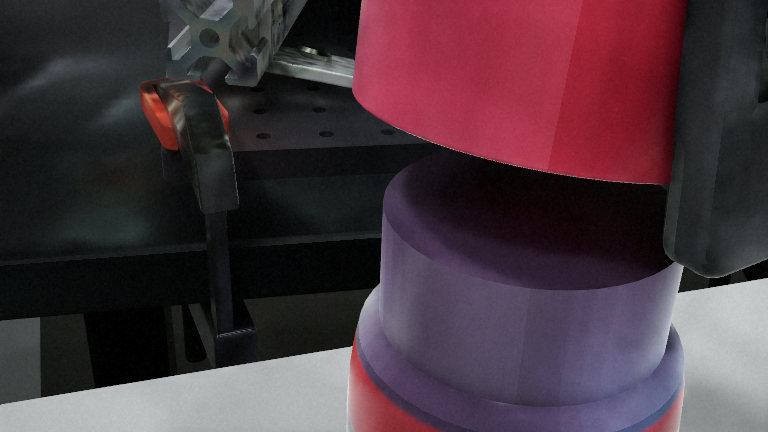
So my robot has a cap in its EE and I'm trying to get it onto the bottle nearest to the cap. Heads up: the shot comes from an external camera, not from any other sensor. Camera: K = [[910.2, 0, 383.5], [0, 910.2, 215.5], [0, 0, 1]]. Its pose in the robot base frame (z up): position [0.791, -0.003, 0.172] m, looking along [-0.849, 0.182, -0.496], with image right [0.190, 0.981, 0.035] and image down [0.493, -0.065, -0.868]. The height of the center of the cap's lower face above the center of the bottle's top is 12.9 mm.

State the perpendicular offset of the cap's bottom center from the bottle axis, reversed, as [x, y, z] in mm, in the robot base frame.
[1.1, -0.4, 0.0]

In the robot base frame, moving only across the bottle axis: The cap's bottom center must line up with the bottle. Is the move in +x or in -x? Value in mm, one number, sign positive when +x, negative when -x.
+1

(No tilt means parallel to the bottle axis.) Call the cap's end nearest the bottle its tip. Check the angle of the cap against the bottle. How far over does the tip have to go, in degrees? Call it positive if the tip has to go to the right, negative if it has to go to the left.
+4°

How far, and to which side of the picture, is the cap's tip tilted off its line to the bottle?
4° to the left

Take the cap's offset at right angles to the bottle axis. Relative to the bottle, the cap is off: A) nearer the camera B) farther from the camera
B

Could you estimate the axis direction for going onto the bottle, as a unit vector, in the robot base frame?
[0.00, 0.00, -1.00]

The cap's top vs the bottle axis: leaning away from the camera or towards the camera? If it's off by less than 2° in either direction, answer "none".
Away

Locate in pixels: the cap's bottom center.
[545, 116]

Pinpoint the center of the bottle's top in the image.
[534, 205]

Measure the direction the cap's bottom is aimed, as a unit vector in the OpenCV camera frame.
[-0.13, 0.92, 0.36]

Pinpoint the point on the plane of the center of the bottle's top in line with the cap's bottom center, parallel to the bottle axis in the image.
[534, 201]

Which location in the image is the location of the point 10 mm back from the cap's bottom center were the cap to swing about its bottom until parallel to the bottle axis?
[555, 44]
